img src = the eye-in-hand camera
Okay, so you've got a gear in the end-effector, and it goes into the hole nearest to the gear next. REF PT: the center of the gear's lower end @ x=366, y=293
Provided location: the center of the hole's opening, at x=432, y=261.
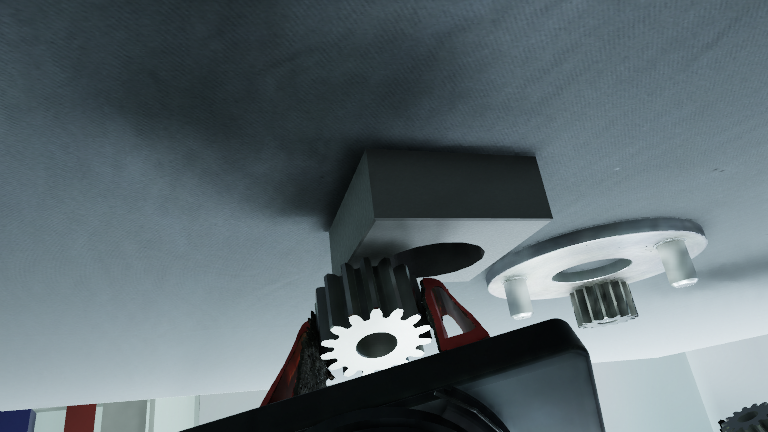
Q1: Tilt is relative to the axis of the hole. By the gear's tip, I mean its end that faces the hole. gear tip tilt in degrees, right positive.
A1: -6
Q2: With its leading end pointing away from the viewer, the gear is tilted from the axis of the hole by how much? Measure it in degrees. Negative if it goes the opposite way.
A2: 25
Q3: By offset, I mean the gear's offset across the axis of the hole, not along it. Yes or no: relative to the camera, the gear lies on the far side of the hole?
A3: No
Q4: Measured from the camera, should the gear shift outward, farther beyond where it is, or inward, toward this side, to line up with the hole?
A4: Outward
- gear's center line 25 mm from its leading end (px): x=376, y=344
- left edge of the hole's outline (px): x=380, y=268
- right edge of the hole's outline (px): x=484, y=254
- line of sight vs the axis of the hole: 72°
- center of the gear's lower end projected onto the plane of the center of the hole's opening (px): x=363, y=269
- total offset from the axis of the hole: 29.0 mm
